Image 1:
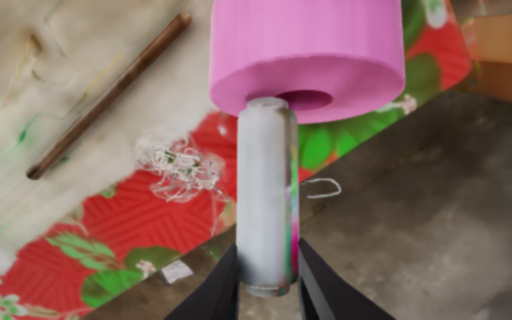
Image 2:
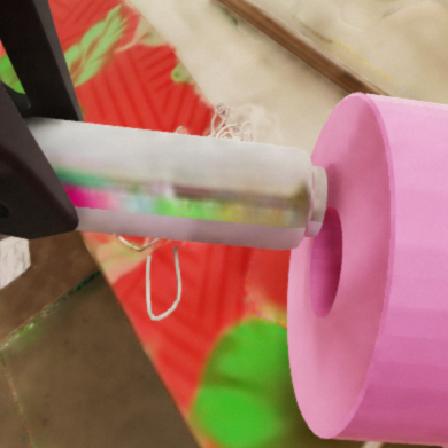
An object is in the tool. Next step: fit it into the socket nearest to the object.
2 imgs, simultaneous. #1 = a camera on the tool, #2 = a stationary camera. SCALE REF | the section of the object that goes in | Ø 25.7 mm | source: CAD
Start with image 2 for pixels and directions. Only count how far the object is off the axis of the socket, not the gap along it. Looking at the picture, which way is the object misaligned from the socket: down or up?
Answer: Up

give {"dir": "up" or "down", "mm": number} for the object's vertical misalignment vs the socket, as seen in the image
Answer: {"dir": "up", "mm": 14.6}

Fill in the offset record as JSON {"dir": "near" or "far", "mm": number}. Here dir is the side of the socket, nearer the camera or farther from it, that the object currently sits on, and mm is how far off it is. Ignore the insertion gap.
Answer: {"dir": "far", "mm": 4.7}

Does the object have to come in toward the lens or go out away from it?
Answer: in
